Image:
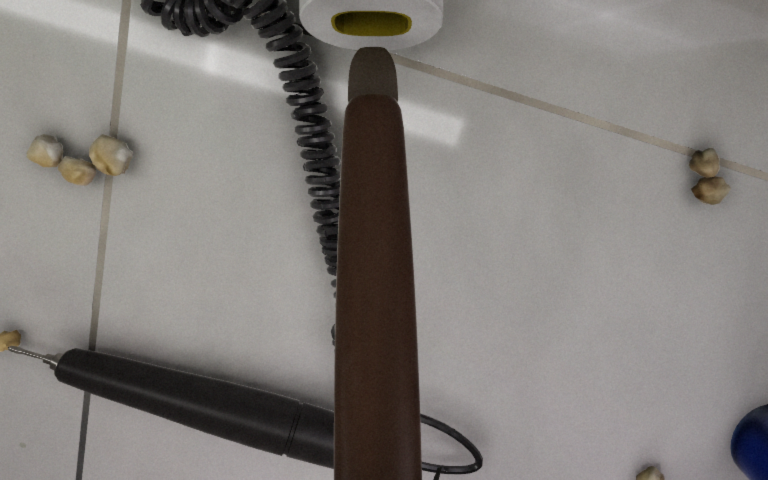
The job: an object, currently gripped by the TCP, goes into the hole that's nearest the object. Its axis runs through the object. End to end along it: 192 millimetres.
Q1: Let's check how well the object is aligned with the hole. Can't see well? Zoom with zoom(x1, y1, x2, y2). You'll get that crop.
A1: zoom(210, 0, 470, 260)
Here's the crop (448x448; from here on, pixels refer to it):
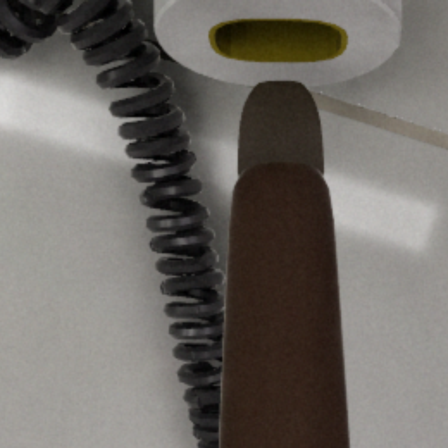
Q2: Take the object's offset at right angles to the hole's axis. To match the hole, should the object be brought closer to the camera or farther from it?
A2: Closer
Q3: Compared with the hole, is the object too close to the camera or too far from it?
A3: Too far
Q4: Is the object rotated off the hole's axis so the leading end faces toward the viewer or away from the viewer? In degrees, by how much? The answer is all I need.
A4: Away, 27°
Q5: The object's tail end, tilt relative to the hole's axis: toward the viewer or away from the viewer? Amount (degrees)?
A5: Toward, 27°
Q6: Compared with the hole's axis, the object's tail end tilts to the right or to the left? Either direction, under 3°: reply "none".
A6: none
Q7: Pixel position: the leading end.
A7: (279, 82)
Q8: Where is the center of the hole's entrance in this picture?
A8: (278, 41)
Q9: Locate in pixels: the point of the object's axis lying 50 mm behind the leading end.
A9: (282, 312)
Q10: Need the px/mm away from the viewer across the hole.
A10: 2.5
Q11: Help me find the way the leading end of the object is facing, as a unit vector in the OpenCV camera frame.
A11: [-0.02, -0.90, 0.43]
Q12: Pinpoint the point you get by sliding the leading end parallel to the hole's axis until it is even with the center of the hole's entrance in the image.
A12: (280, 51)
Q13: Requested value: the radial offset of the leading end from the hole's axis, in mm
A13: 4 mm
